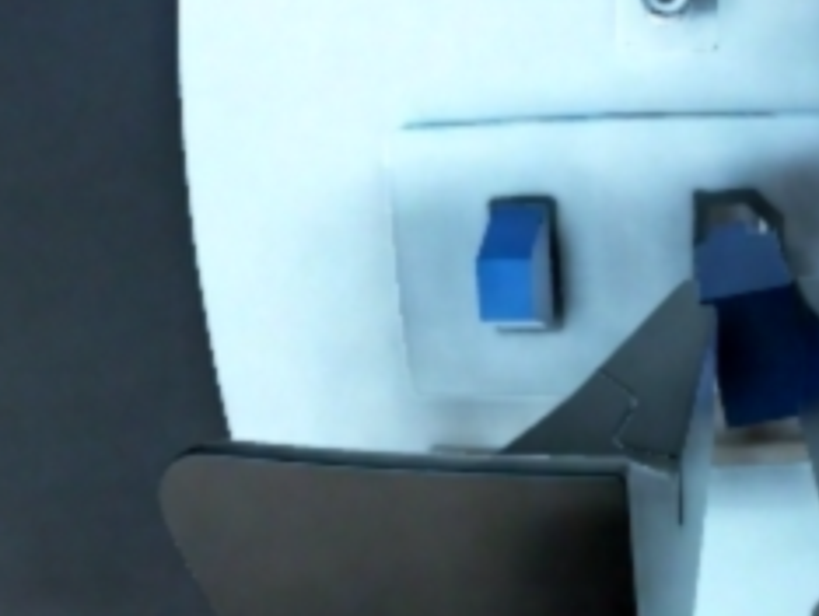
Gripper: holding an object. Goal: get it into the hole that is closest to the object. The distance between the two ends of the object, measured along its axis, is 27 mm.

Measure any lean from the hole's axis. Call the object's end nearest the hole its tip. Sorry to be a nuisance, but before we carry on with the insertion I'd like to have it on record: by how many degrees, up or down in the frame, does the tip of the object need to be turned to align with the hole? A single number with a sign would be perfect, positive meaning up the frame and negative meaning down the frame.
-13°
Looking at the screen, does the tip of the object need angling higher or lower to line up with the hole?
Lower
